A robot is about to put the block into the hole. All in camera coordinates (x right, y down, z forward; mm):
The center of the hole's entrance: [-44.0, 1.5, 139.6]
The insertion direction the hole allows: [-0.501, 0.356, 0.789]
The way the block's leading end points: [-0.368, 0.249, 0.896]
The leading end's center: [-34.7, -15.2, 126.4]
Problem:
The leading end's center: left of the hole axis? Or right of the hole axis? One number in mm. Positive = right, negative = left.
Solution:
-1
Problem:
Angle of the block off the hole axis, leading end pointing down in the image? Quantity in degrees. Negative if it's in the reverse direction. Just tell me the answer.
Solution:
-8.2
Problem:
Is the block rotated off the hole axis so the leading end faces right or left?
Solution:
Right
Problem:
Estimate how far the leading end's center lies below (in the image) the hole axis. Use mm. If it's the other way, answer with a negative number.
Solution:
-10
